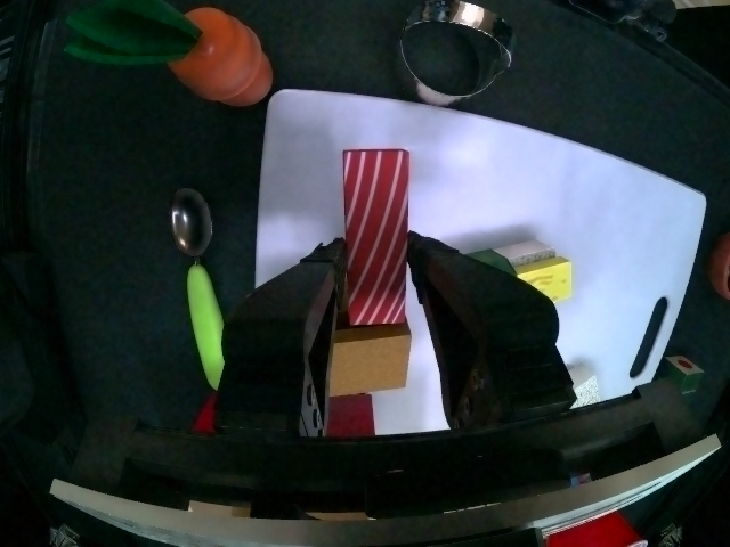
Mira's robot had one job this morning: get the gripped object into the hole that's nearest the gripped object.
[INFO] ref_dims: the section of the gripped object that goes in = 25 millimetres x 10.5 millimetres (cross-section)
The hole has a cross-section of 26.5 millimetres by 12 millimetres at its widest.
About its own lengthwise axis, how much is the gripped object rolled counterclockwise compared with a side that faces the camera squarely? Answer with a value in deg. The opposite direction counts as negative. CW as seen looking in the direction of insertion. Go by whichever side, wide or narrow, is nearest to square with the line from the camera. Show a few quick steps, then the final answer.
Across its leading end, its midline runs from [349, 320] to [402, 316]
Square to the camera, that would run from [349, 318] to [402, 318]
So it's rolled about 8° counterclockwise
So: 8
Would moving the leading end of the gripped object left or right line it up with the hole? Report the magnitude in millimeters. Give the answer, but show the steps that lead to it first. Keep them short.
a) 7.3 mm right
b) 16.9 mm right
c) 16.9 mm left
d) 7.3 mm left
Leading end at [376, 318], hole at [360, 318]
Gap along the axis ≈ 4.8 mm
Pushed straight in, it lands at [376, 325]
Its miss has a component of 15.3 px right
Scale that way ≈ 2.1 px/mm
Offset = 15.3 / 2.1 = 7.3 mm
So: d
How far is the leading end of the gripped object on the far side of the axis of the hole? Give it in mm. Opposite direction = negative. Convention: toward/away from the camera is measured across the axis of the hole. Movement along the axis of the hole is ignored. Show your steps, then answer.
Leading end at [376, 318], hole at [360, 318]
Gap along the axis ≈ 4.8 mm
Pushed straight in, it lands at [376, 325]
Its miss has a component of 7.6 px to the near side
Scale that way ≈ 1.53 px/mm
Offset = 7.6 / 1.53 = 5.0 mm
So: -5.0
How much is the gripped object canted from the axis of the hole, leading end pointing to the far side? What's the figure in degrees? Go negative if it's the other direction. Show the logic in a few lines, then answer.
If it were straight, the gripped object would be seen about 44° from end-on
It's seen about 57° from end-on
Its tail end leans 57 - 44 = 13° to the far side, so its leading end points to the near side
So: -13
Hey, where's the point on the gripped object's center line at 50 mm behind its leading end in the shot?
[376, 213]
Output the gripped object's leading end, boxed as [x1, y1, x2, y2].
[348, 311, 404, 327]
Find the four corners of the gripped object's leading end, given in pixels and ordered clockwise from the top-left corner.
[348, 314], [400, 311], [404, 323], [349, 327]
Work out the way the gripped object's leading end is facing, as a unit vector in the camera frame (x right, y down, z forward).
[0.01, 0.90, 0.43]
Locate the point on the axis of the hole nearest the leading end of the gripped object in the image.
[360, 311]
